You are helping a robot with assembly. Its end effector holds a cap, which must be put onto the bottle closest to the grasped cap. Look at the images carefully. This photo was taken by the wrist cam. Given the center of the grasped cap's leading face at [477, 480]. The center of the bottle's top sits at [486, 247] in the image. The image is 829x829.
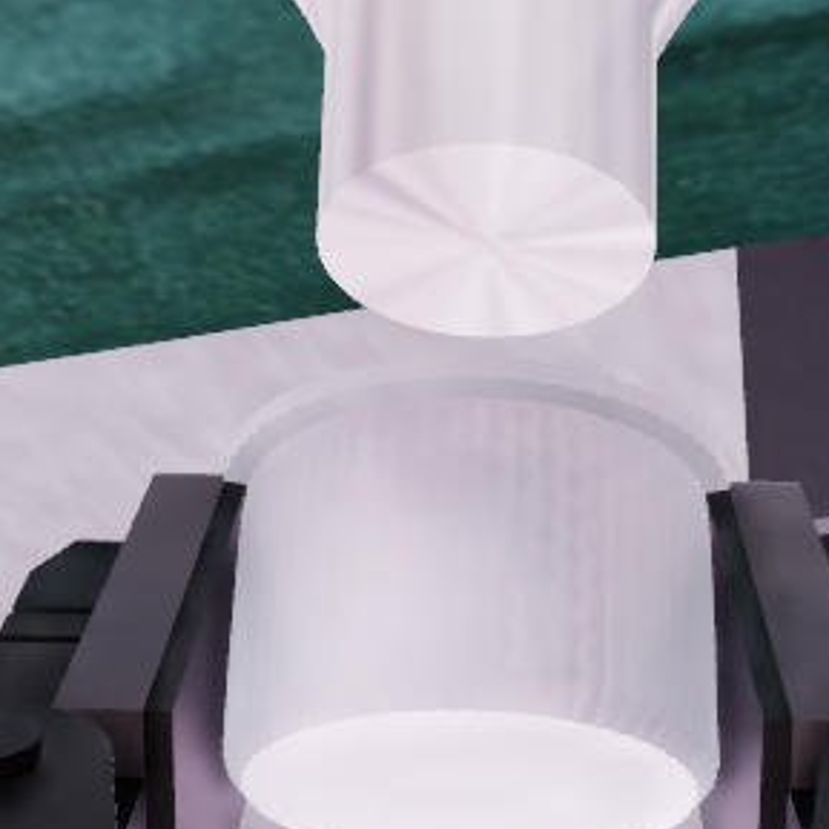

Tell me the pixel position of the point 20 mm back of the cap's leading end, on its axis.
[470, 762]
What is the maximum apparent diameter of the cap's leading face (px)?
502 px
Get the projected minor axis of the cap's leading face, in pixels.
228 px
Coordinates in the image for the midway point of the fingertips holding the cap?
[474, 644]
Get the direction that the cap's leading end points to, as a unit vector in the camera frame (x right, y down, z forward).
[0.03, -0.83, 0.56]
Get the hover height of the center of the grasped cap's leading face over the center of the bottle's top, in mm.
22.6 mm
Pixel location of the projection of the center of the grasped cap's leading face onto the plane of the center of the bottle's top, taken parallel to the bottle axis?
[483, 211]
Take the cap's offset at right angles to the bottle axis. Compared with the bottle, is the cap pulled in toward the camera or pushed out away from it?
Pulled in
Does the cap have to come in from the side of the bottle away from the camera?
No
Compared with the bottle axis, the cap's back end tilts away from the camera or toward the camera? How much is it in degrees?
away, 1 degree
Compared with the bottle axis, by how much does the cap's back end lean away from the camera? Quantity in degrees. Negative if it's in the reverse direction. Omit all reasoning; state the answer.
1
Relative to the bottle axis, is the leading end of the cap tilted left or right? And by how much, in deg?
0 degrees
